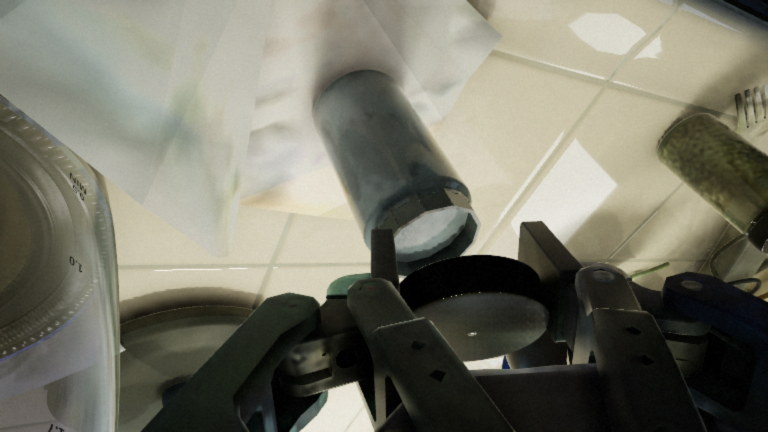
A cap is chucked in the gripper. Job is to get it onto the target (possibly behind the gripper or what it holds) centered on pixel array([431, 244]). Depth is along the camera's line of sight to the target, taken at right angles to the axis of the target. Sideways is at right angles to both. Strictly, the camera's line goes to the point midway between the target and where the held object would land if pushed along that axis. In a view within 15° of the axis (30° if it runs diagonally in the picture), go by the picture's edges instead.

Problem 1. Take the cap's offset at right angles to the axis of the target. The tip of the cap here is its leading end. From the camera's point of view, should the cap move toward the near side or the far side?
Toward the far side.
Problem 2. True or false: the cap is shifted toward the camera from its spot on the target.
True
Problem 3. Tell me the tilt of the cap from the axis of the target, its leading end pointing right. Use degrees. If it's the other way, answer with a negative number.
18
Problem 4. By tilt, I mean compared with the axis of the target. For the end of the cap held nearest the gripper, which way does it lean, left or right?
left
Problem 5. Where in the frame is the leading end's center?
[465, 295]
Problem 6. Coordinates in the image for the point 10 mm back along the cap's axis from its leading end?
[470, 325]
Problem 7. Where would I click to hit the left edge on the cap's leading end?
[396, 310]
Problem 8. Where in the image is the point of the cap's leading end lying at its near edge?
[447, 257]
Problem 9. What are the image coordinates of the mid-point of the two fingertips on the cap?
[455, 252]
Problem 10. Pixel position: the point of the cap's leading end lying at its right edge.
[540, 278]
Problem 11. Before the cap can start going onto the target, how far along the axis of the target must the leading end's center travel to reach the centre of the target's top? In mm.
28.4 mm
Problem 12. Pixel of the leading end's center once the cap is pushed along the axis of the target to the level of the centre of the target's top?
[427, 227]
